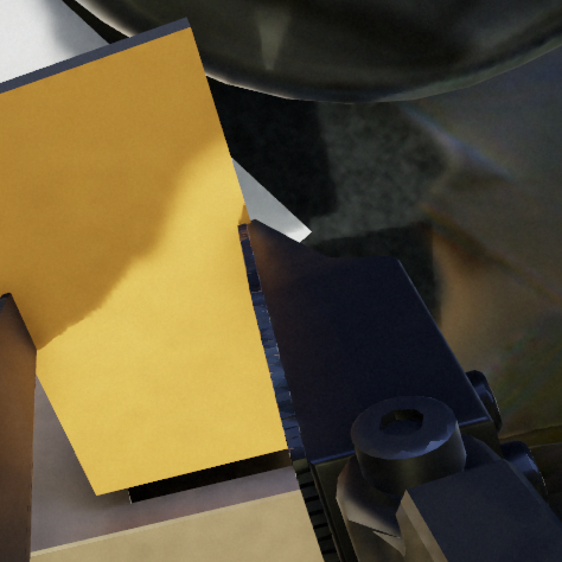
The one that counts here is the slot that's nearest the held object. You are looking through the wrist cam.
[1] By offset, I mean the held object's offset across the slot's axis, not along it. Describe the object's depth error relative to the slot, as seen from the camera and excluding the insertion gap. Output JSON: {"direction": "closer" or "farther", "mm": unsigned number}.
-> {"direction": "closer", "mm": 2.4}
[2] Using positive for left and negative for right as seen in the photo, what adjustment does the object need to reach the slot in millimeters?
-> -4.5 mm
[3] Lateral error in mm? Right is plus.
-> -4.5 mm
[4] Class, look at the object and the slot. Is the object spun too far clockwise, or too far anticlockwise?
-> clockwise
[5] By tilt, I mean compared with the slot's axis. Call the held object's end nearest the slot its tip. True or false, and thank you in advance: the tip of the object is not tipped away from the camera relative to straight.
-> False
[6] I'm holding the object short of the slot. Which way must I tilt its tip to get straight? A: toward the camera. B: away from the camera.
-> A
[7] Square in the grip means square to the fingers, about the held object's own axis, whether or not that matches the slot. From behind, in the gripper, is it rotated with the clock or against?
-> against
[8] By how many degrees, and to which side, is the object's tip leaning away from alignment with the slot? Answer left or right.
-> 7 degrees, right
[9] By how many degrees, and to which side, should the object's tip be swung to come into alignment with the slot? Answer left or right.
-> 7 degrees, left
